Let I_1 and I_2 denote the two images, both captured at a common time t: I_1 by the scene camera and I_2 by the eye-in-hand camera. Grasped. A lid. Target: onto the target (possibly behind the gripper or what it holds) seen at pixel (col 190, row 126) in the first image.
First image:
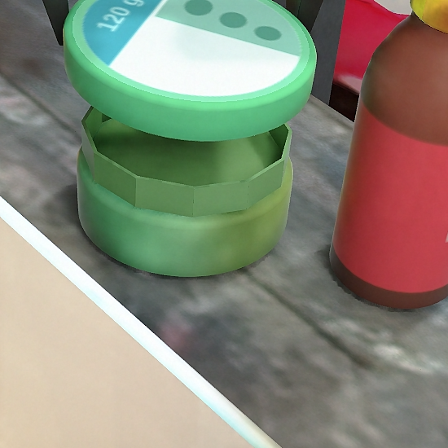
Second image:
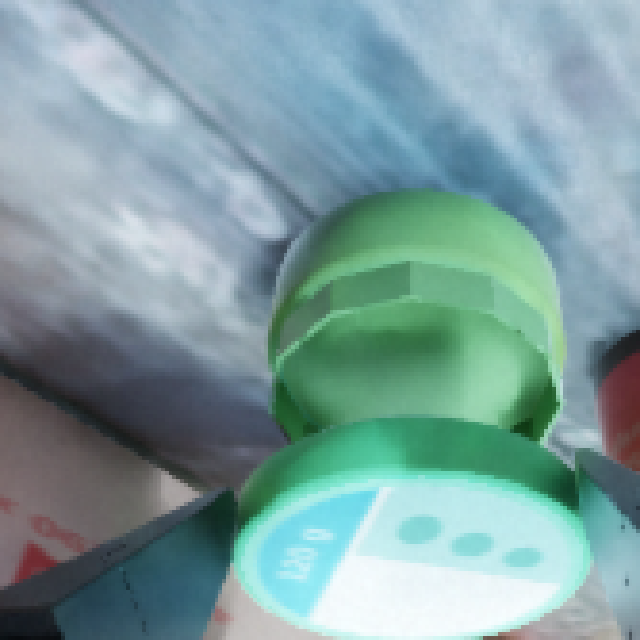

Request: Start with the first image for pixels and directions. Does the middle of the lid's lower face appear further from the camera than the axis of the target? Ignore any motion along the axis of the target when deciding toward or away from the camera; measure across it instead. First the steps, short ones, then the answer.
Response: The first image: leading end at [192, 71], target at [190, 126]
The second image: leading end at [413, 516], target at [416, 407]
Let g be the gap along the axis, d the offset away from the first image's camera, and s the offset to the right in the first image
s ≈ -0.4 mm
In the first image it looks 20.4 mm out along the axis: 0.83 g + 0.55 d = 20.4
In the second image it looks 27.9 mm out along the axis: 0.75 g - 0.66 d + 0.02 s = 27.9
Solving: g = 30.0 mm, d = -8.2 mm
So: no
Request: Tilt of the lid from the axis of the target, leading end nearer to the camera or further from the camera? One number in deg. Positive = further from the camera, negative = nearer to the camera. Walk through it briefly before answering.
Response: Leading end at [192, 71]
10 mm back along its center line: [194, 47]
If it were straight, that would be at [193, 47]
The difference has a component of 0.7 px nearer to the camera
At about 1.34 px/mm, that's 0.7 / 1.34 = 0.5 mm
Its back end leans asin(0.5 / 10) = 3° that way, so its leading end points further from the camera
So: +3
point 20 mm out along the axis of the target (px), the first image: [192, 82]
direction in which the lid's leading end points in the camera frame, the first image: [-0.23, 0.72, 0.65]
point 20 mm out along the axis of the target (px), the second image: [415, 465]
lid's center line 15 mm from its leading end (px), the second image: [413, 568]
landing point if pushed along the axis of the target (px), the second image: [414, 427]
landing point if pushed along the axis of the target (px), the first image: [188, 137]
